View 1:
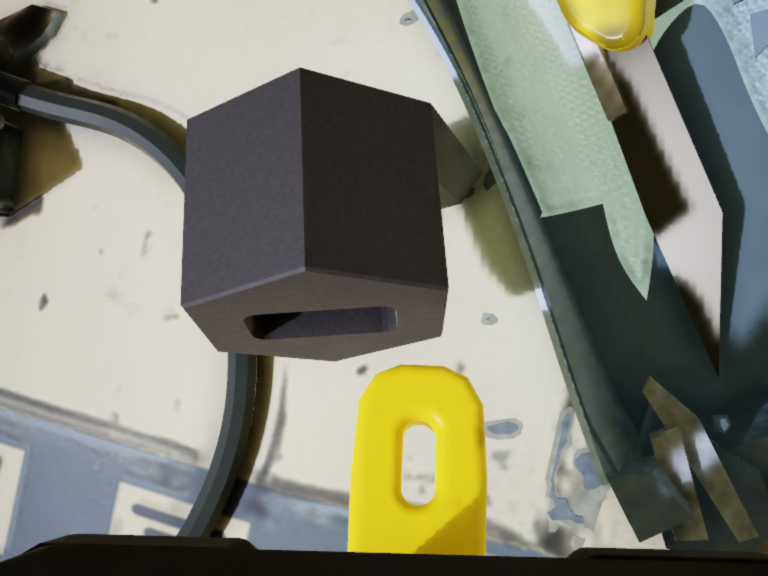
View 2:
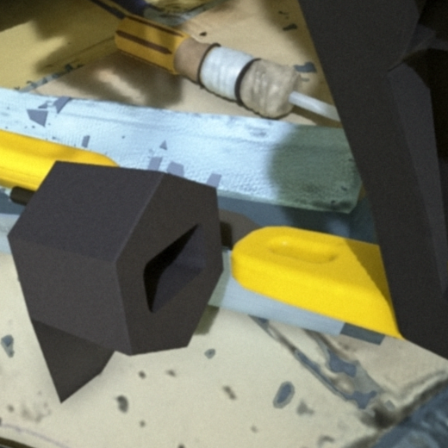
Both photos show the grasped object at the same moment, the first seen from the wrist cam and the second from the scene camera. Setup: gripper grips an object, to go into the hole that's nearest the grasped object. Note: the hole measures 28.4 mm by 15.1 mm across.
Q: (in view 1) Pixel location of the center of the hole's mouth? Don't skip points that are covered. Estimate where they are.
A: (322, 323)
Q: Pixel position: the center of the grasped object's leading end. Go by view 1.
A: (422, 369)
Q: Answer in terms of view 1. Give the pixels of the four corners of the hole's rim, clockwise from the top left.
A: (239, 315), (396, 305), (397, 331), (255, 340)
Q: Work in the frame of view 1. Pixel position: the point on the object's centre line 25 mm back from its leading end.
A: (417, 506)
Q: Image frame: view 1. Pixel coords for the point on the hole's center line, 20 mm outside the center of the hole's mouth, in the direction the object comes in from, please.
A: (326, 428)
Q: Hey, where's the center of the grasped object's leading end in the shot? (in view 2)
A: (242, 250)
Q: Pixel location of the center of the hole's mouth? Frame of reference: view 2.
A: (177, 266)
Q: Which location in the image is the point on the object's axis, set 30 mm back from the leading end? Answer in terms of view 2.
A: (350, 279)
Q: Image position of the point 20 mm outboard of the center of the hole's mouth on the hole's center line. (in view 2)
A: (246, 283)
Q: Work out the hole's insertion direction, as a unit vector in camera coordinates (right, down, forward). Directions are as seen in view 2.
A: [-0.75, -0.16, 0.64]
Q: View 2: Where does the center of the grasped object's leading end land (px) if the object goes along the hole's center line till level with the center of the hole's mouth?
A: (212, 244)
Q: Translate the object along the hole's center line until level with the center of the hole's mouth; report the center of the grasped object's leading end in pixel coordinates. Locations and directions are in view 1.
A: (418, 321)
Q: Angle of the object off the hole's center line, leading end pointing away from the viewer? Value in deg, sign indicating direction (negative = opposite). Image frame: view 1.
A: 0
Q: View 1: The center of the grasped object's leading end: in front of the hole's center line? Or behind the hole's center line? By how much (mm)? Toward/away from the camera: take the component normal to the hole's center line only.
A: behind, 1.9 mm
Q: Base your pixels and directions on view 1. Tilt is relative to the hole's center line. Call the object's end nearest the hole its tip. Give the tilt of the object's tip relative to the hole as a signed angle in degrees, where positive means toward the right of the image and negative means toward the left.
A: +6°
